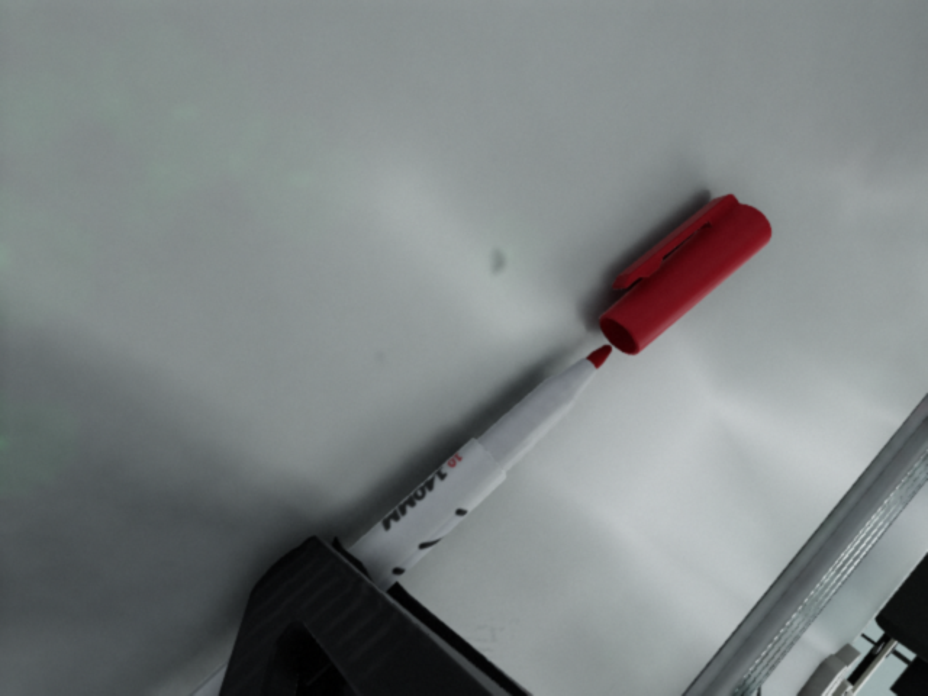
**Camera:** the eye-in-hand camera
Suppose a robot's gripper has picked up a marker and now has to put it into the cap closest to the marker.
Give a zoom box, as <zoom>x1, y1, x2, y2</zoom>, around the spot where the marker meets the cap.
<zoom>510, 300, 670, 460</zoom>
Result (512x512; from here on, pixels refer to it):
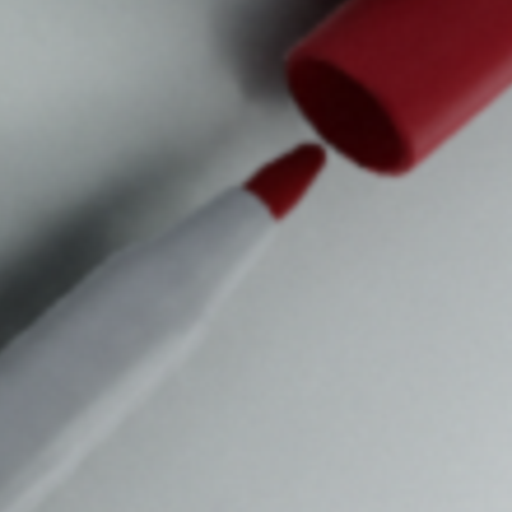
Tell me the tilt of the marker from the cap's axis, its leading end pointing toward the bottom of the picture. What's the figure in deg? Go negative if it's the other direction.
-2
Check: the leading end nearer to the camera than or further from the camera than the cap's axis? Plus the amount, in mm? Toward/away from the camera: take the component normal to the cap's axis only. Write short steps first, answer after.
Leading end at (321, 147), cap at (345, 114)
Gap along the axis ≈ 1.5 mm
Pushed straight in, it lands at (337, 133)
Its miss has a component of 18.6 px further from the camera
Scale that way ≈ 6.6 px/mm
Offset = 18.6 / 6.6 = 2.8 mm
=> 2.8 mm further
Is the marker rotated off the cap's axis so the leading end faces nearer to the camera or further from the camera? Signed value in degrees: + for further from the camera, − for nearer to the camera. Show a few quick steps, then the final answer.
If it were straight, the marker would be seen about 66° from end-on
It's seen about 64° from end-on
Its tail end leans 66 - 64 = 2° nearer to the camera, so its leading end points further from the camera
=> 2
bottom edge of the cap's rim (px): (397, 168)
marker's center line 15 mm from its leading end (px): (163, 292)
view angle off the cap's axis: 65 degrees
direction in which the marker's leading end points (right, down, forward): [0.75, -0.63, 0.19]
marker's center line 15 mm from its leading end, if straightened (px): (156, 289)
